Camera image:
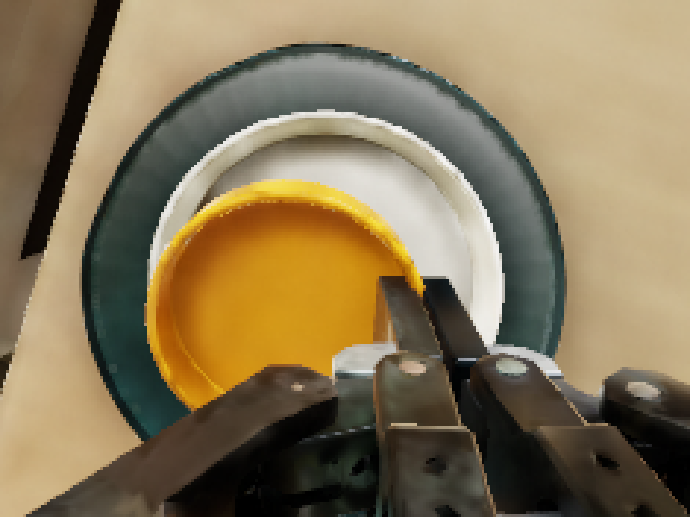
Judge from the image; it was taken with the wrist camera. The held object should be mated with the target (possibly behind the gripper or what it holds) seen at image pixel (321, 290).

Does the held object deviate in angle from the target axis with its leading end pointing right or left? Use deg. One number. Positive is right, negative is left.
2

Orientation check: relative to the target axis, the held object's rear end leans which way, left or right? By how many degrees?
2° left

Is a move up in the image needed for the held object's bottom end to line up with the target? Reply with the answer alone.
no

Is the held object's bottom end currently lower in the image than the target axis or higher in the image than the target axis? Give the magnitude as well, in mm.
3.2 mm higher

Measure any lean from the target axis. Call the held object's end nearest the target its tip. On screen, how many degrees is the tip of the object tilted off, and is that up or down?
12°, up

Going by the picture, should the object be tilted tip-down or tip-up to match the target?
tip-down

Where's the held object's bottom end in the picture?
x=289, y=304

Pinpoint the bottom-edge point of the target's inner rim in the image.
x=320, y=452

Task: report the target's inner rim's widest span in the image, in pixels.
337

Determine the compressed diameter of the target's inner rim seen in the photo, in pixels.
329

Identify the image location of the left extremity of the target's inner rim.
x=154, y=289

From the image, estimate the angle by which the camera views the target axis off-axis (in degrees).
11

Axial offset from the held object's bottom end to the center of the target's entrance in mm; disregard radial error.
Hard to tell from nearly end-on: about 28 to 50 mm. A side view would help.

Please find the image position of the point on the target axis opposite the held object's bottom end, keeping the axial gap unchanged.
x=321, y=318

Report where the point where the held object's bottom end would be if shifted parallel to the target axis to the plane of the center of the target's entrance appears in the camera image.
x=294, y=278
